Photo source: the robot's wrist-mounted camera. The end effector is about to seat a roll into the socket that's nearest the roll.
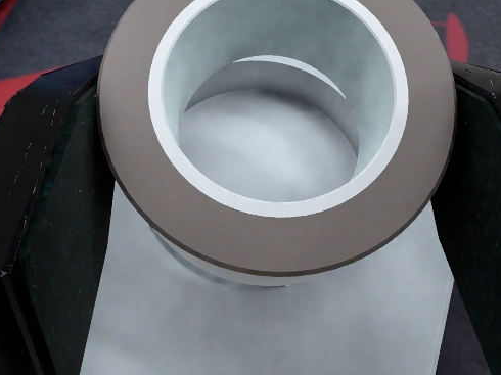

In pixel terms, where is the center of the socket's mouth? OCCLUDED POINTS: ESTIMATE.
(257, 163)
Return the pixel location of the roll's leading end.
(269, 137)
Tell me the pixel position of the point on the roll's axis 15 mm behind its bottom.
(275, 109)
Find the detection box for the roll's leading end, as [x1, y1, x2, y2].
[127, 13, 408, 286]
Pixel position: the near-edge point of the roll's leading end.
(251, 285)
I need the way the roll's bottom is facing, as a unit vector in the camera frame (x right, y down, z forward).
[-0.05, 0.37, 0.93]
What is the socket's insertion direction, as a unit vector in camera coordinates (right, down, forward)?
[-0.05, 0.49, 0.87]
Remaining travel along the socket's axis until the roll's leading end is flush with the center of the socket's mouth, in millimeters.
29.9 mm
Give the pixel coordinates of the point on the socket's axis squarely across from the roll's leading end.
(264, 102)
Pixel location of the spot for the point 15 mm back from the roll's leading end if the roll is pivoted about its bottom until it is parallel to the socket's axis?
(275, 97)
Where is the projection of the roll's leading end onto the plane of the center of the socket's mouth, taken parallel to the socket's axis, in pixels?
(261, 192)
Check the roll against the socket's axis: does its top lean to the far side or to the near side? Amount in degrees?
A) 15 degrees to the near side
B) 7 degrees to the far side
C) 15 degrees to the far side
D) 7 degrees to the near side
D
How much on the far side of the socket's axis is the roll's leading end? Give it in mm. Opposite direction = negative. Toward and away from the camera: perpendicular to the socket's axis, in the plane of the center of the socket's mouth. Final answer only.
-6.6
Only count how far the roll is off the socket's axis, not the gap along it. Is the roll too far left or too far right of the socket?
right
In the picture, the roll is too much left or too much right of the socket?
Too much right
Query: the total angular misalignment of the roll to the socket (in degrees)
7
